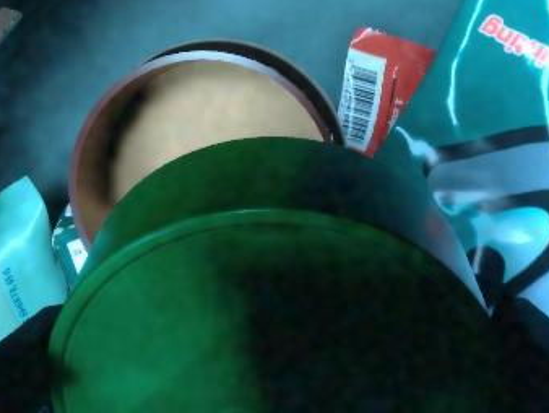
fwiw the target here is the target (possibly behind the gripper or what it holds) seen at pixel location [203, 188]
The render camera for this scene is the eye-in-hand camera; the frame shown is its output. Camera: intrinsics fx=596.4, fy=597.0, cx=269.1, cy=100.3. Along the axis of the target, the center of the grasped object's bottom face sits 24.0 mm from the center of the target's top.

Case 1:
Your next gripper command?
Swing the grasped object's tail end 6.3° left and 16.8° toward the camera, pivoting on its leading end. Shift the grasped object 21.2 mm left and 10.1 mm toward the camera. Then slide it straight on.
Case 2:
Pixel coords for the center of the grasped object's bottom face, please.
[276, 311]
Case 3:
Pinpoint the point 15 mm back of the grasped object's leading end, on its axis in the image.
[274, 379]
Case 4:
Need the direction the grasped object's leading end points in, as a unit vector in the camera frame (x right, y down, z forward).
[0.04, -0.36, 0.93]
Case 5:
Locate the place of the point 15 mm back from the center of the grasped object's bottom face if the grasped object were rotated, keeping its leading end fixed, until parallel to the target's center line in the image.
[273, 351]
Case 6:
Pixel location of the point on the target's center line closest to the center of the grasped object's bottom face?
[181, 216]
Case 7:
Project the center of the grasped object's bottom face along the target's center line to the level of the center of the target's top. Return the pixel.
[280, 265]
